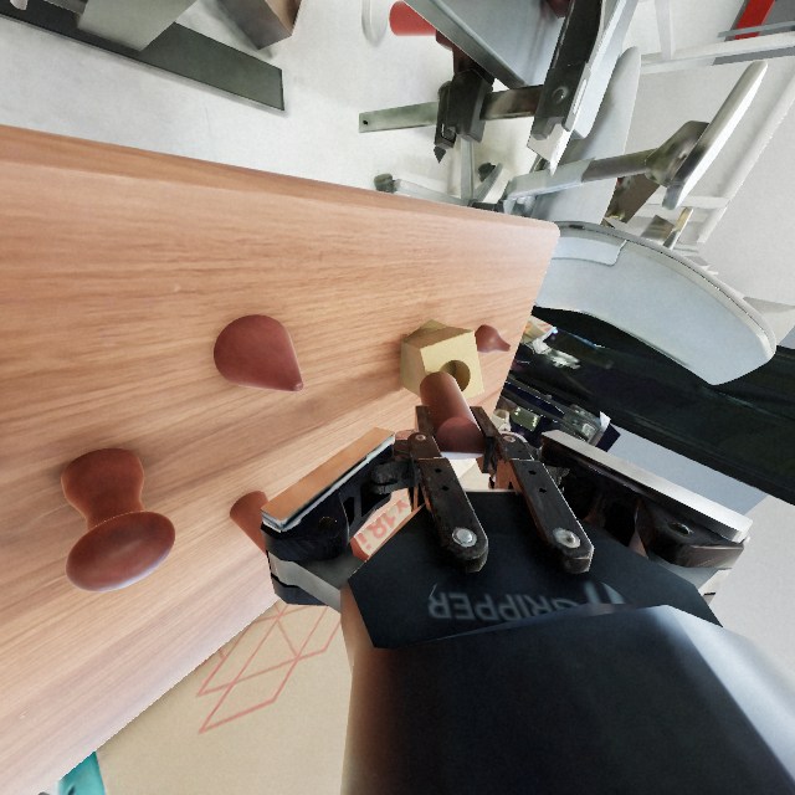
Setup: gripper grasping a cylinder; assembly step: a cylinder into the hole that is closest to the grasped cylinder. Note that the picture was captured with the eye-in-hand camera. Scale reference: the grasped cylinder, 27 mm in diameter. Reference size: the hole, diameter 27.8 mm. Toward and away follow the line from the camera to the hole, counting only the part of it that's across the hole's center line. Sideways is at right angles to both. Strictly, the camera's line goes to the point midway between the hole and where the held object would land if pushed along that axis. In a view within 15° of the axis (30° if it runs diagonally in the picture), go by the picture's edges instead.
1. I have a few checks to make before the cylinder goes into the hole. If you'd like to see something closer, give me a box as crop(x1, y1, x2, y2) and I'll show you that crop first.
crop(350, 290, 590, 530)
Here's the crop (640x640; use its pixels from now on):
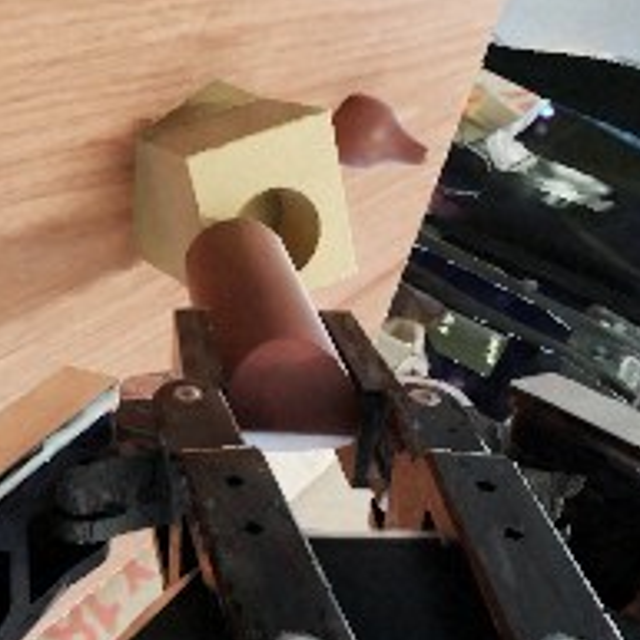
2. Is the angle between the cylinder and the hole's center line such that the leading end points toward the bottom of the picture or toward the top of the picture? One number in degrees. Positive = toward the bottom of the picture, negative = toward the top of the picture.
-14
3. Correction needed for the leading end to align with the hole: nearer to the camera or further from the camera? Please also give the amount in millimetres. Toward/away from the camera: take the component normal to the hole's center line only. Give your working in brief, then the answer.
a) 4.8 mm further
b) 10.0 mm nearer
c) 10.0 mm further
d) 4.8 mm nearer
Leading end at (234, 264), hole at (275, 235)
Gap along the axis ≈ 7.0 mm
Pushed straight in, it lands at (224, 257)
Its miss has a component of 31.8 px nearer to the camera
Scale that way ≈ 3.17 px/mm
Offset = 31.8 / 3.17 = 10.0 mm
Answer: c
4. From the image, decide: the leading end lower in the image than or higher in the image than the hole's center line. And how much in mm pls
12.5 mm lower
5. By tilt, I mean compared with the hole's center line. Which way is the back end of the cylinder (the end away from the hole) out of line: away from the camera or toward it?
Toward it
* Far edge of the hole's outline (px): (311, 258)
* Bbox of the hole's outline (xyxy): [229, 186, 320, 283]
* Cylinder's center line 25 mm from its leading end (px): (248, 306)
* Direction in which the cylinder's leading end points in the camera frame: [0.00, -0.43, 0.90]
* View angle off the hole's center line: 30°
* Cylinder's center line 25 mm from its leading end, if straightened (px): (277, 293)
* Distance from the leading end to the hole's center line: 16.0 mm
